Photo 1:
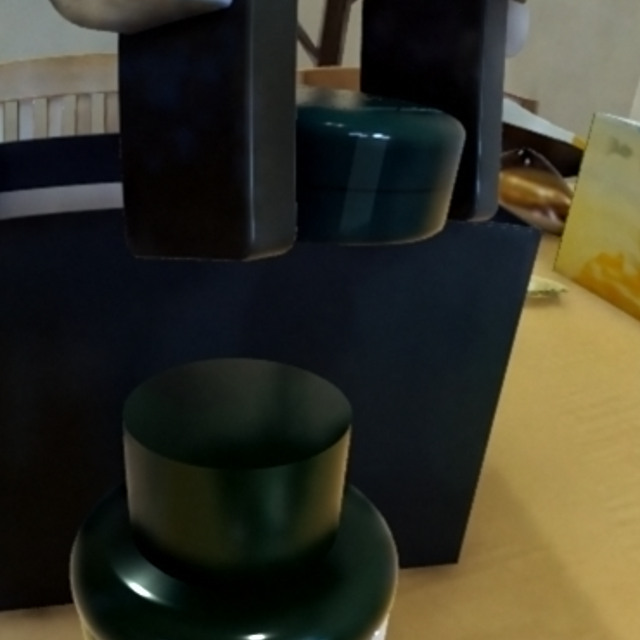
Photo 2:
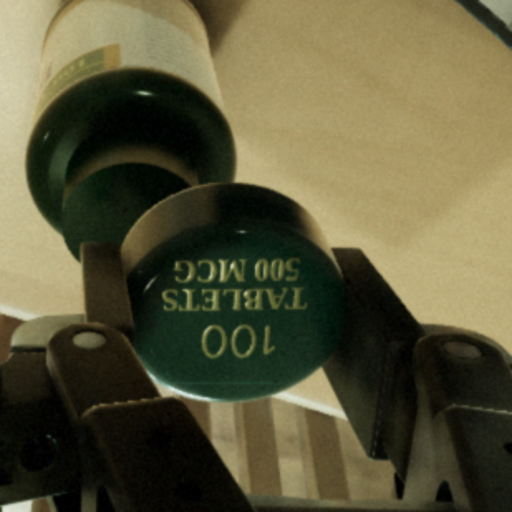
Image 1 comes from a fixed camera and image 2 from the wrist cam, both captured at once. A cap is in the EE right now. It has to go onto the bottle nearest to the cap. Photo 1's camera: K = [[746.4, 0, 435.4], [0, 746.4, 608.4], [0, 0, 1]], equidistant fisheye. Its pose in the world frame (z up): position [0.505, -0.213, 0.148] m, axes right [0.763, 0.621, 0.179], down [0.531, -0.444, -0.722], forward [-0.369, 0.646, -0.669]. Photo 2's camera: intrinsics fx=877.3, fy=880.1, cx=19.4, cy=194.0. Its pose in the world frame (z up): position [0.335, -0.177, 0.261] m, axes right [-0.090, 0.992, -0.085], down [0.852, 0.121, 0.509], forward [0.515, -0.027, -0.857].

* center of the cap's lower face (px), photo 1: (301, 206)
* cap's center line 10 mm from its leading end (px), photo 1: (311, 136)
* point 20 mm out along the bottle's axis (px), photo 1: (246, 263)
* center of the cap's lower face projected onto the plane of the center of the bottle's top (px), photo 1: (285, 359)
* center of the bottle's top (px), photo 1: (237, 406)
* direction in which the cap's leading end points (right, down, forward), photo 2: [0.08, -0.52, 0.85]
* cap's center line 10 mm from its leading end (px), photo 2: (228, 304)
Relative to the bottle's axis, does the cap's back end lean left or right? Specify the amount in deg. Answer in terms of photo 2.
0°
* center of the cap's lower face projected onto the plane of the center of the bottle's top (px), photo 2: (208, 204)
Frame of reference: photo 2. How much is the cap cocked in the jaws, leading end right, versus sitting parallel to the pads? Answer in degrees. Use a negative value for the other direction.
2
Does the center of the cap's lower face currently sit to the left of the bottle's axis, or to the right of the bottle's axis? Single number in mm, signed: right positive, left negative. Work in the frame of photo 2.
16.4
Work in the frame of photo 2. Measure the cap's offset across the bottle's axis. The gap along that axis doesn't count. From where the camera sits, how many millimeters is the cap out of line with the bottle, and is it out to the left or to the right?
16.4 mm, to the right
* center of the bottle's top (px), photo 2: (132, 225)
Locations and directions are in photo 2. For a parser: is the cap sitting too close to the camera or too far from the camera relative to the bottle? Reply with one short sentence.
It is too close to the camera.
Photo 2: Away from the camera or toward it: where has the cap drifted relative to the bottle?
Toward it
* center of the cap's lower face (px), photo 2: (221, 271)
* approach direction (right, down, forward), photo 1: [-0.18, 0.72, 0.67]
